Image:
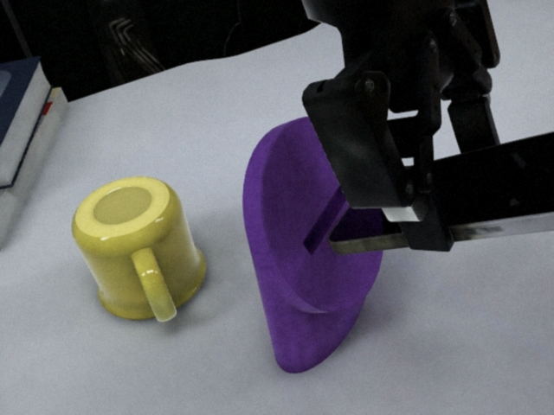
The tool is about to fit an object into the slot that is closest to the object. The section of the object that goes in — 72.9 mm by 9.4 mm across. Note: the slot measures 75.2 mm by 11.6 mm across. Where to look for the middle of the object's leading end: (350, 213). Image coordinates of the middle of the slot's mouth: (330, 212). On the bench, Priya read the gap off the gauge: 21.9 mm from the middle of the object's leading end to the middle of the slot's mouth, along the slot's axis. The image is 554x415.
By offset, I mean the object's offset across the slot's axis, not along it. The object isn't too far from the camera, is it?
No, it isn't.

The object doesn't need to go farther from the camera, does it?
Yes, it does.

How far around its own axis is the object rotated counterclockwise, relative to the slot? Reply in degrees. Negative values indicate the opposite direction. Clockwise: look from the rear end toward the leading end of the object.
-2

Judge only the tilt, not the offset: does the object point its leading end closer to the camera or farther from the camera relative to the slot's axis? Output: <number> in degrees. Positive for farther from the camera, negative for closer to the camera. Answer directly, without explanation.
5

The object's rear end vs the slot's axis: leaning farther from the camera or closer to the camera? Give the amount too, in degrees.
5 degrees closer
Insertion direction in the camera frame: [-0.73, 0.16, 0.67]
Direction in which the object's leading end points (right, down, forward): [-0.67, 0.15, 0.73]
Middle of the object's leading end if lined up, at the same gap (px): (357, 207)
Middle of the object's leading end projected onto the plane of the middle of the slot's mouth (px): (323, 218)
